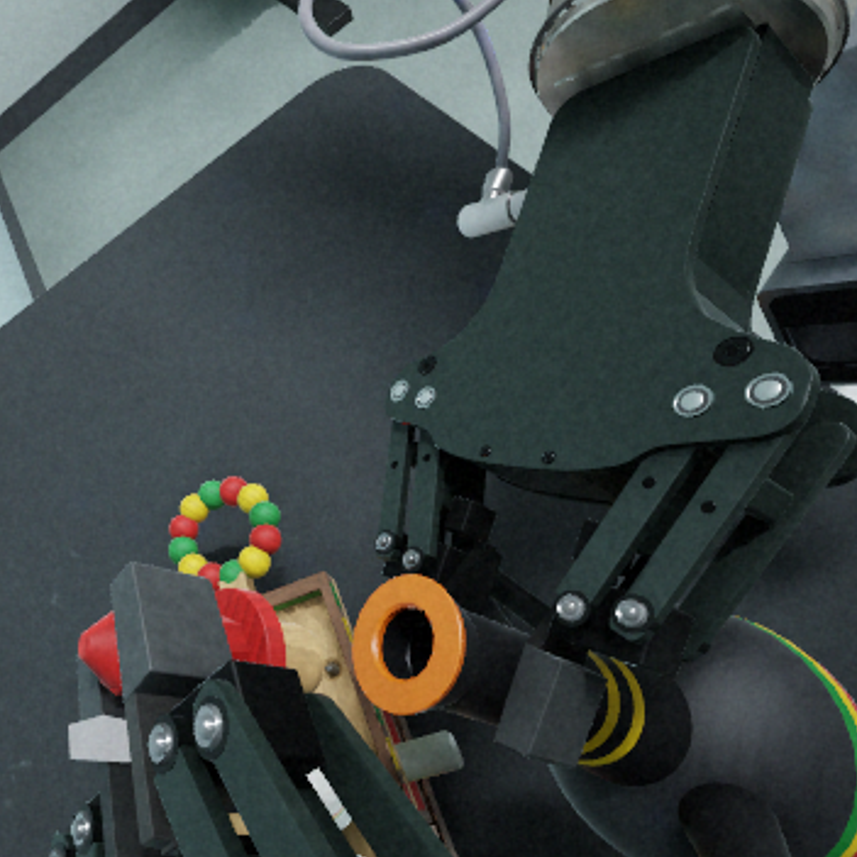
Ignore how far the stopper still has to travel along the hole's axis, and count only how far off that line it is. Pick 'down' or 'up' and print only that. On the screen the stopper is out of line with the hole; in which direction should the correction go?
up

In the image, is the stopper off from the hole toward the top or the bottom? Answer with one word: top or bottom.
bottom

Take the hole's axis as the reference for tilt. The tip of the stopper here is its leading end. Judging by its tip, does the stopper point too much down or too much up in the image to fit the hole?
up

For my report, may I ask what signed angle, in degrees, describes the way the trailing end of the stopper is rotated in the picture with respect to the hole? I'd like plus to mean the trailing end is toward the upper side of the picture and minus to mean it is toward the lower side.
-8.8°

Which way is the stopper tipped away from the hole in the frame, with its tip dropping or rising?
rising

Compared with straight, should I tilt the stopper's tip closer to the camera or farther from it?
Closer to the camera.

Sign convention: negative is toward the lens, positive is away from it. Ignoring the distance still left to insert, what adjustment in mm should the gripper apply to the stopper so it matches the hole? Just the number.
-2

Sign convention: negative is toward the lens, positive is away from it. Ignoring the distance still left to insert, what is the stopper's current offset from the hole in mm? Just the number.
2

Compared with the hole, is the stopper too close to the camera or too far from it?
Too far
